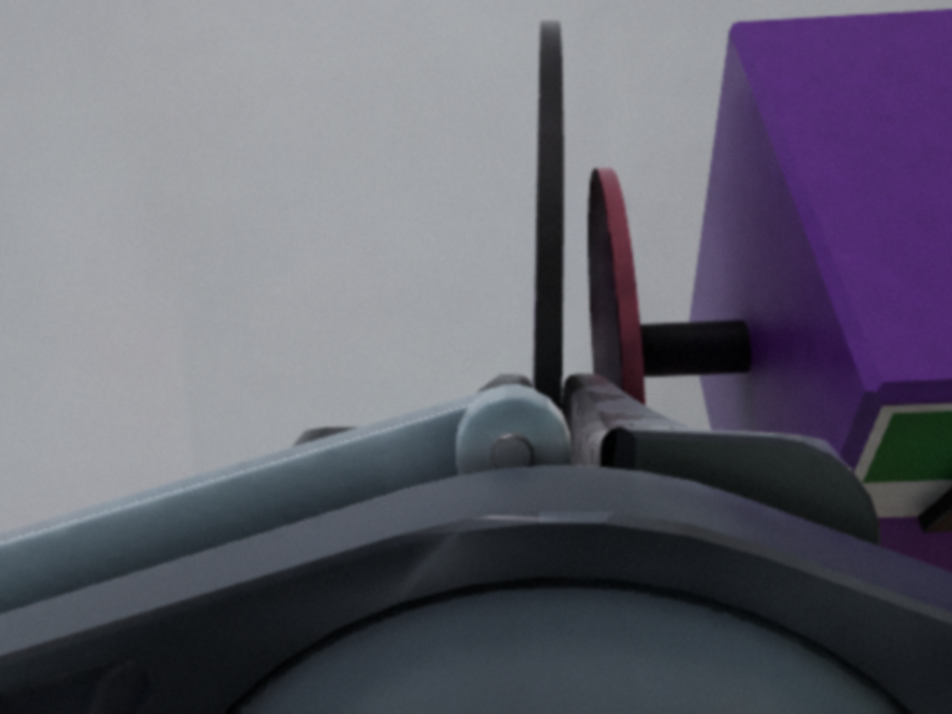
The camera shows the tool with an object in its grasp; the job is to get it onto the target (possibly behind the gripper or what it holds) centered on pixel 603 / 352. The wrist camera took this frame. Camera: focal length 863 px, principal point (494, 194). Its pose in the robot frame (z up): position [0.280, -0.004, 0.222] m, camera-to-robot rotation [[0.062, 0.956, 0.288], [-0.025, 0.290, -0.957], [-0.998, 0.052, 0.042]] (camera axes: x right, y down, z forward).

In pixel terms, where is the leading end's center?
(551, 354)
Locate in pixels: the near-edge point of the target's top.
(620, 351)
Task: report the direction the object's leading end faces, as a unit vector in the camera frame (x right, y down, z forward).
[1.00, 0.02, -0.05]
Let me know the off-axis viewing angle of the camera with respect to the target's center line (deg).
86°
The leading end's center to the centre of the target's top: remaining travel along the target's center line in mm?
12 mm
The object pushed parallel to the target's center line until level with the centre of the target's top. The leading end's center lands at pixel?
(603, 352)
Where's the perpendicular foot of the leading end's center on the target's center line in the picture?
(551, 354)
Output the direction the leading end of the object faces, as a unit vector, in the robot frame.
[0.07, 0.03, -1.00]
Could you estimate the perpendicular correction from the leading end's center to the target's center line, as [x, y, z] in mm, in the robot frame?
[-0.1, 0.2, 0.0]
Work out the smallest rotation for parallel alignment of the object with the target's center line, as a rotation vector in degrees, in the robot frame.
[-1, 4, 0]
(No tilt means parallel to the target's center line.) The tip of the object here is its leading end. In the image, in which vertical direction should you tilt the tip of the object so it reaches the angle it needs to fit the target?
Up
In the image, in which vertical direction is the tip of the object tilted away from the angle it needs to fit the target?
Down
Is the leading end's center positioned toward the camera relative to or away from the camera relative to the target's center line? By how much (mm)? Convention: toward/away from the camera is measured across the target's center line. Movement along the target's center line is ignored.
Can't tell exactly from this view: somewhere between 13 mm toward and 11 mm away. A closer look or another angle would help.
